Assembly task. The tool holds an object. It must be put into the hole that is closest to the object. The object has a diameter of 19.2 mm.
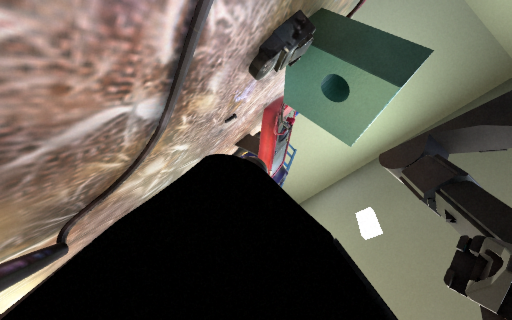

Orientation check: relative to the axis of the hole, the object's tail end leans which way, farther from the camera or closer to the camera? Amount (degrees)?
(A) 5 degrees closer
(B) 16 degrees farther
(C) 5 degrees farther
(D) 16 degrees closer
D
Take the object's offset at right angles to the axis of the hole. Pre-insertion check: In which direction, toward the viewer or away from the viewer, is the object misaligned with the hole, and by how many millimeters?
Away from the viewer, 8.4 mm
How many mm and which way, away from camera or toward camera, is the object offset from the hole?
8.4 mm away from the camera.
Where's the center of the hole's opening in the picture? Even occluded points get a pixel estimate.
(334, 88)
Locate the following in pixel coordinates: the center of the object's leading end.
(258, 164)
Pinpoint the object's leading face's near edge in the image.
(263, 159)
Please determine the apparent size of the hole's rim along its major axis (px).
32
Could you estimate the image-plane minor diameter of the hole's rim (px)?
26
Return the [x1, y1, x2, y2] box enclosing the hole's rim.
[320, 73, 349, 102]
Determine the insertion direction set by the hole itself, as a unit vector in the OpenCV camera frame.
[0.70, -0.67, 0.23]
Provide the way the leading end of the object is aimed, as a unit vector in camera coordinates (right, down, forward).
[0.59, -0.64, 0.49]
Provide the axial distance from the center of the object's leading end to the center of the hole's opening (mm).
71.1
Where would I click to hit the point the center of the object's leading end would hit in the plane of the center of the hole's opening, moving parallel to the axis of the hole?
(328, 96)
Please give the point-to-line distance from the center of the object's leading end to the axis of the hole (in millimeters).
8.5
